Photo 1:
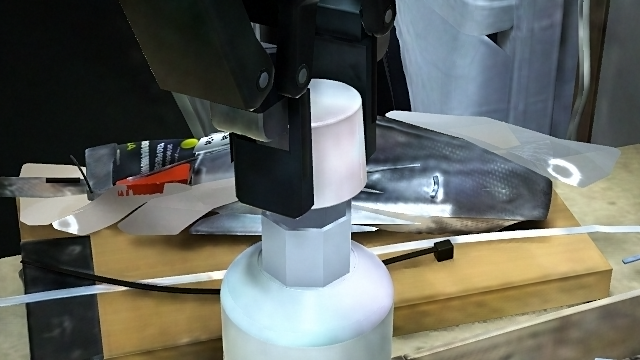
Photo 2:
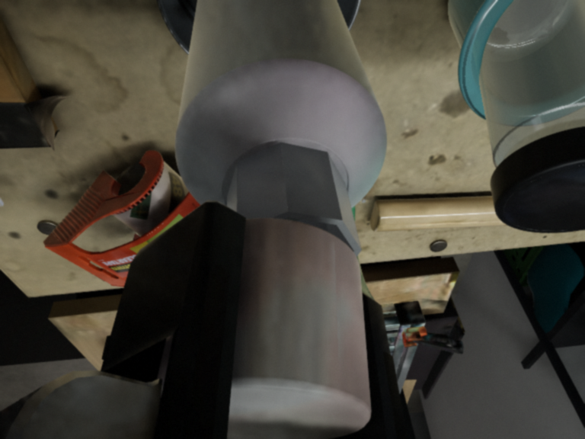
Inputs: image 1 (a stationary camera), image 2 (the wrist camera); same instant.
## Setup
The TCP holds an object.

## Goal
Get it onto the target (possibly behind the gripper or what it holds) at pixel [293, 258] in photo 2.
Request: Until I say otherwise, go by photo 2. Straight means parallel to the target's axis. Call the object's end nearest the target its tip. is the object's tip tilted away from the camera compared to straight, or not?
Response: no

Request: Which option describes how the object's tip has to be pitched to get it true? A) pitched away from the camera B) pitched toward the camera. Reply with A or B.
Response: A

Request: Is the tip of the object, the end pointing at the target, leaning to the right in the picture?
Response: Yes

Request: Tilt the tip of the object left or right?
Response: Left

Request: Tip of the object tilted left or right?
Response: Right

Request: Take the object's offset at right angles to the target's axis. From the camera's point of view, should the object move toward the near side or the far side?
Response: Toward the far side.

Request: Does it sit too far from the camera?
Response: No.

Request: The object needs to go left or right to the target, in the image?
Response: Right

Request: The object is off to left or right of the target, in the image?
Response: Left

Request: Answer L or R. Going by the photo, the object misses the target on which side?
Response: L
